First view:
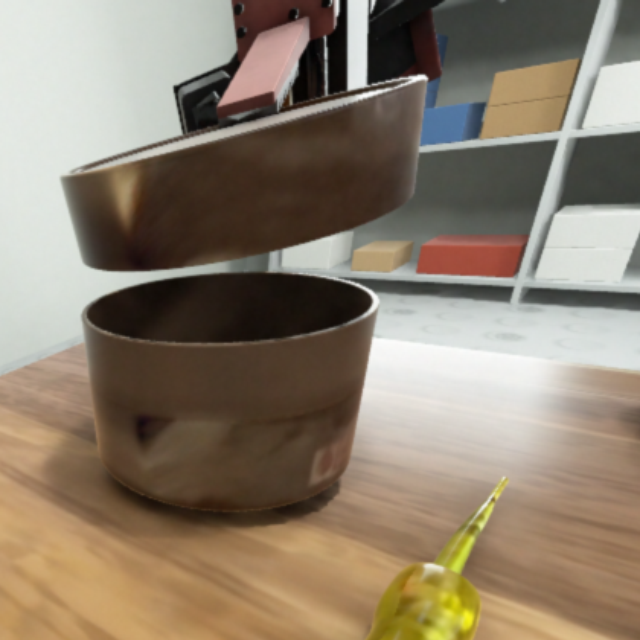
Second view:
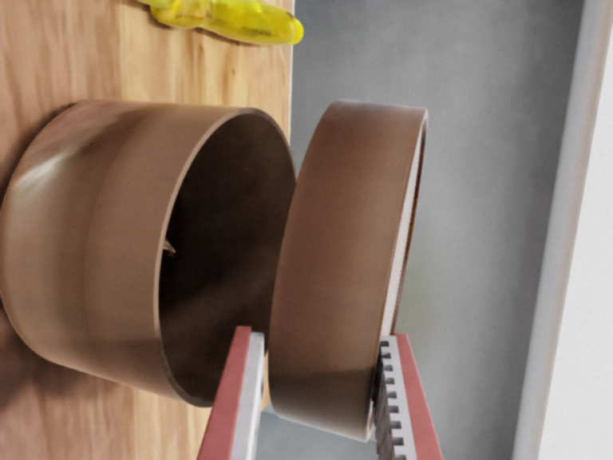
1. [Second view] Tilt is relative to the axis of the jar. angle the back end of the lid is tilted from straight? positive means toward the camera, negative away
-8°

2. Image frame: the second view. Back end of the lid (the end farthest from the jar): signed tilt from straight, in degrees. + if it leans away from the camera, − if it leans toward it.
8°

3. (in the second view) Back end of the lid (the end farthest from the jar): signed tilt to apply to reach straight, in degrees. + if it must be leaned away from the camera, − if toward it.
-8°

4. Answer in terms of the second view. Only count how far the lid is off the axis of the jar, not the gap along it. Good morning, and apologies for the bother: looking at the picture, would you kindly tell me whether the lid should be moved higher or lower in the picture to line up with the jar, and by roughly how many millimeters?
Lower, by 4 mm
